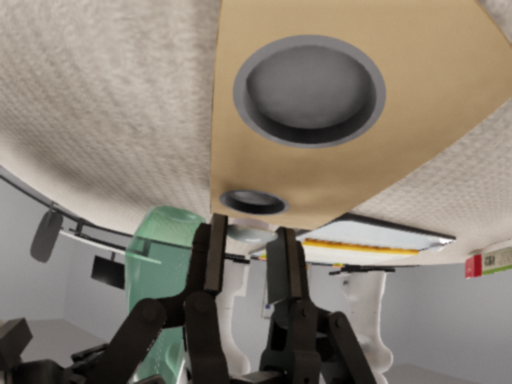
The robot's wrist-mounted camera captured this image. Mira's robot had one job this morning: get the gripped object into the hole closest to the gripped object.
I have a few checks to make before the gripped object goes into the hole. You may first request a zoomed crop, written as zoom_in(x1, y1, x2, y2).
zoom_in(190, 160, 320, 290)
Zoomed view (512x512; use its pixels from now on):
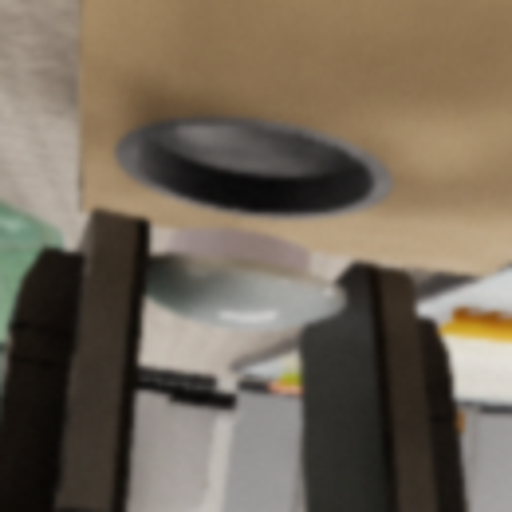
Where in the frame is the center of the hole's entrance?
x=252, y=175
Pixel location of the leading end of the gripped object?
x=239, y=248
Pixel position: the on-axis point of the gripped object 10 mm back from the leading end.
x=229, y=322
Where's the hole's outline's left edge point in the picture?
x=132, y=159
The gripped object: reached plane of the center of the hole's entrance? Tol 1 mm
no
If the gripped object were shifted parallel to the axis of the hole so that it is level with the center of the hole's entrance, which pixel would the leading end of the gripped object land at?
x=249, y=165
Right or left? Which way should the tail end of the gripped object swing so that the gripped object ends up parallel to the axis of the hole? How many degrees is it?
right, 1°
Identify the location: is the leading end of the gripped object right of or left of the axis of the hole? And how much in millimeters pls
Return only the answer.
left, 1 mm
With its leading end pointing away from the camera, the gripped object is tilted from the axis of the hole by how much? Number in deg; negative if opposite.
-2
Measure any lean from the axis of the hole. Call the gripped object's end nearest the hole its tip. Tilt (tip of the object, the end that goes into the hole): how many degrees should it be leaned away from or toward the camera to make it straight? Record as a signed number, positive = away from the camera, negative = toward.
2°
